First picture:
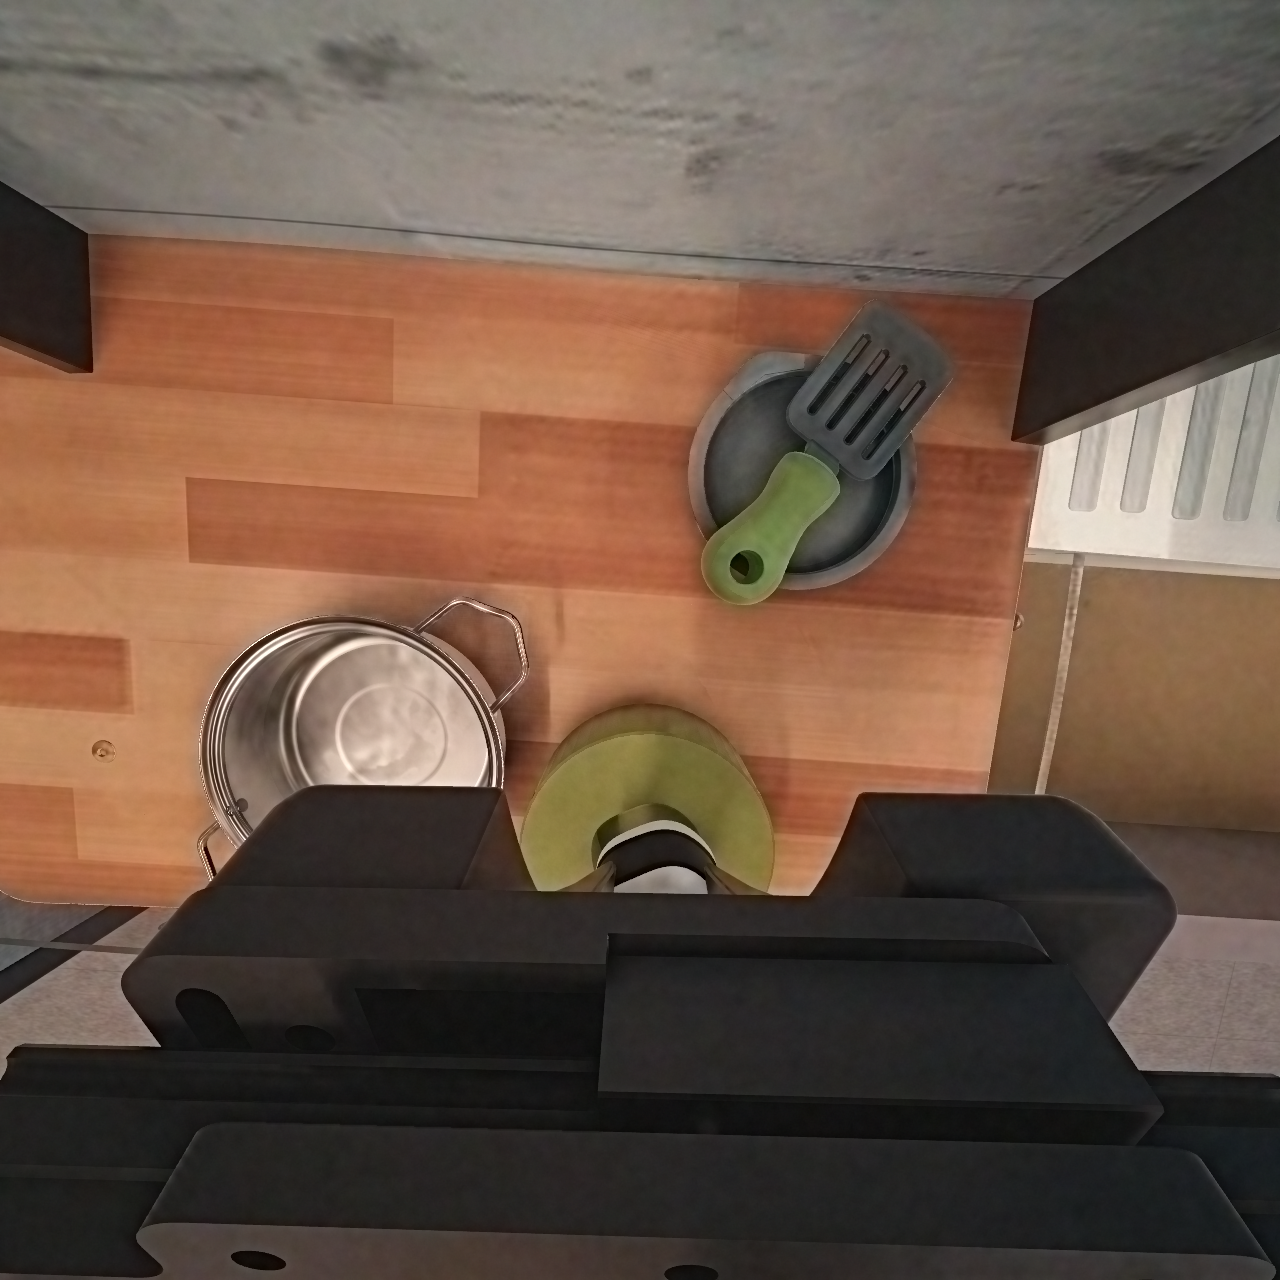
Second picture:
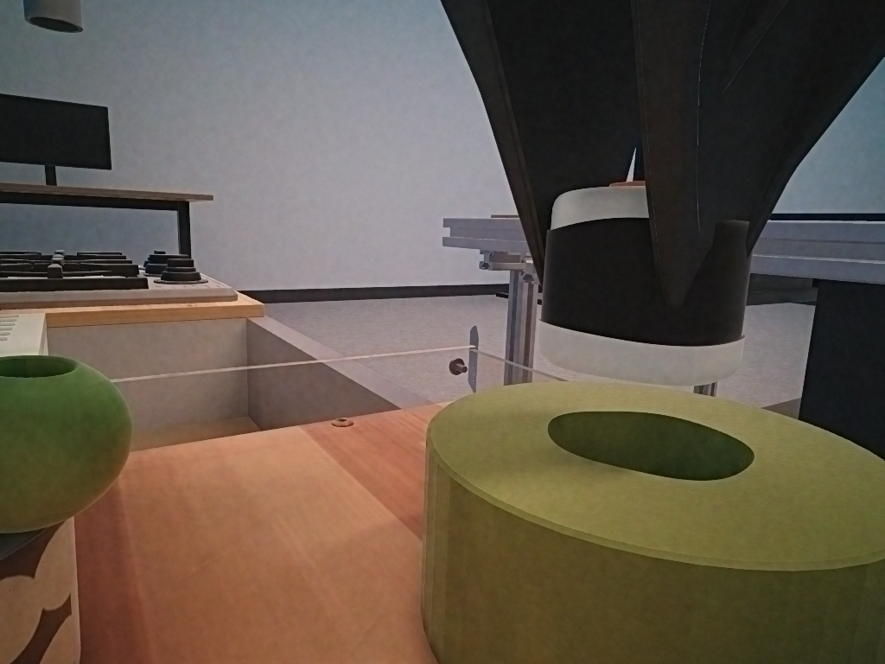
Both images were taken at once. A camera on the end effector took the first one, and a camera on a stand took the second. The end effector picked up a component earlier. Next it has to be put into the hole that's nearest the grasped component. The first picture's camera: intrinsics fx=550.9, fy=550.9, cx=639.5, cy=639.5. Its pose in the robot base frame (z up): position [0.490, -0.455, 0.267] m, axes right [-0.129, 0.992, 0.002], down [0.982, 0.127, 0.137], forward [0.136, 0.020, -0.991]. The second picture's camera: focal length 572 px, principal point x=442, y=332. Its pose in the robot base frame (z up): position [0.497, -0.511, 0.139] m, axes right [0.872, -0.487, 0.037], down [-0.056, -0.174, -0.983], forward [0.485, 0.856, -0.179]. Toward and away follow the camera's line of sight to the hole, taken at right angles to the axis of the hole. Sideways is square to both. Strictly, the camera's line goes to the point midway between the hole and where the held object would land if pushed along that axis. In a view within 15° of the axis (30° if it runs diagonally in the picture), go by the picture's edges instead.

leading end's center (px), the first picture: x=656, y=872
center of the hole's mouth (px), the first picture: x=647, y=856
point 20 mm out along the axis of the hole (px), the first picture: x=648, y=892
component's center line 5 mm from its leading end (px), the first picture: x=656, y=882
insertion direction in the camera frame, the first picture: [0.00, -0.14, 0.99]
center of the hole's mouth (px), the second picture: x=645, y=438
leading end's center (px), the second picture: x=632, y=363
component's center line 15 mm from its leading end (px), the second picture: x=640, y=282
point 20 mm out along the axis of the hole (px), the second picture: x=656, y=333
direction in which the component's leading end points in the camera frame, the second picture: [-0.04, 0.98, 0.18]
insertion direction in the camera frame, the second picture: [-0.04, 0.98, 0.18]
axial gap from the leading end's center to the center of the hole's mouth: 1.42 cm
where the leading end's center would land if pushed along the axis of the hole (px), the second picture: x=625, y=437
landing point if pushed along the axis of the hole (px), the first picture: x=654, y=847
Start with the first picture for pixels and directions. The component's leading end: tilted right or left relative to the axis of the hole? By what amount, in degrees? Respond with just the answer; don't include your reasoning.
0.2° right
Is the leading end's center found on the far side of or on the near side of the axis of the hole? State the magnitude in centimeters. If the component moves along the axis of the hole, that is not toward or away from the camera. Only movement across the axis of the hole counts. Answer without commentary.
0.27 cm to the near side
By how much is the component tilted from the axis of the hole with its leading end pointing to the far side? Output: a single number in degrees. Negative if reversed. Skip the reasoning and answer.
0.2
